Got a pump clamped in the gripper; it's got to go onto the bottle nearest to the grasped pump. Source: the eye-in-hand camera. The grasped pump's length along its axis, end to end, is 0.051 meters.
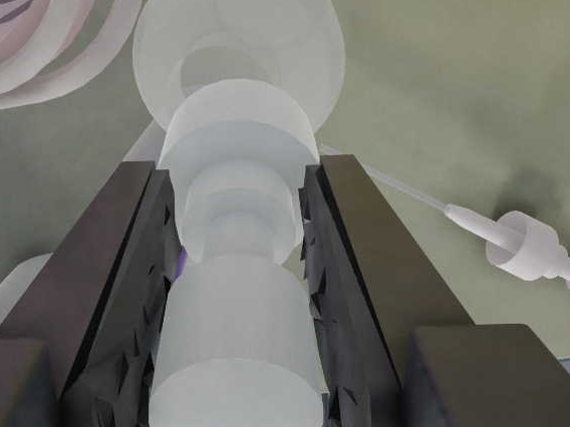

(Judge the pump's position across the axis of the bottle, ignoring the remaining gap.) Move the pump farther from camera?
No
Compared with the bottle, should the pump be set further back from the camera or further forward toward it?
Further forward
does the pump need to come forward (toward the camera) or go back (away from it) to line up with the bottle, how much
forward, 5.5 mm
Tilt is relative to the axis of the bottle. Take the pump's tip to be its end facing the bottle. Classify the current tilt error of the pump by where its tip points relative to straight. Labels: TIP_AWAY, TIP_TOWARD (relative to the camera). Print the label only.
TIP_TOWARD
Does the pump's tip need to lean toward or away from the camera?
It needs to lean away from the camera.
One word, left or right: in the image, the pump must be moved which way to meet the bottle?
left
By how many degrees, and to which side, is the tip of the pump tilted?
7° to the left
